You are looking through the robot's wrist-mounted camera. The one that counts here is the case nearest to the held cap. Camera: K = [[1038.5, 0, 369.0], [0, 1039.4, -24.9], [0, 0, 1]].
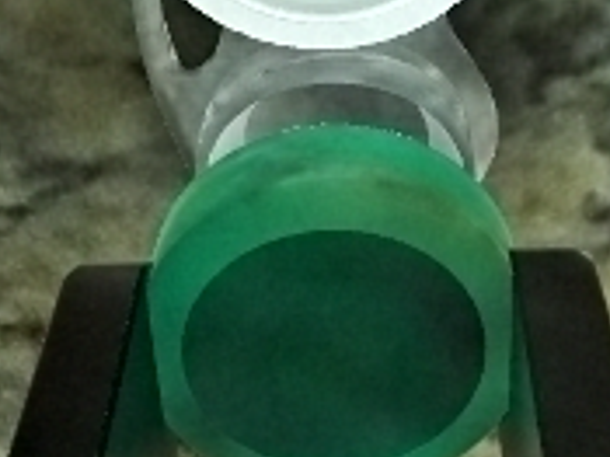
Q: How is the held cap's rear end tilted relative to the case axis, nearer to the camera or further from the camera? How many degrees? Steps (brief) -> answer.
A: If it were straight, the held cap would be seen about 47° from end-on
It's seen about 39° from end-on
Its rear end leans 47 - 39 = 8° nearer to the camera, so its leading end points further from the camera
=> 8° nearer
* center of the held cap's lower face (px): (334, 279)
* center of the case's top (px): (335, 187)
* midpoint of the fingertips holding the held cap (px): (336, 347)
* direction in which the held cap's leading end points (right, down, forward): [-0.03, -0.38, 0.92]
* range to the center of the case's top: 10.1 cm
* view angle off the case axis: 42°
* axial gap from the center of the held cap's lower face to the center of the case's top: 11.5 mm
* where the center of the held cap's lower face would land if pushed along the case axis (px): (336, 186)
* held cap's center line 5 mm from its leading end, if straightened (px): (333, 326)
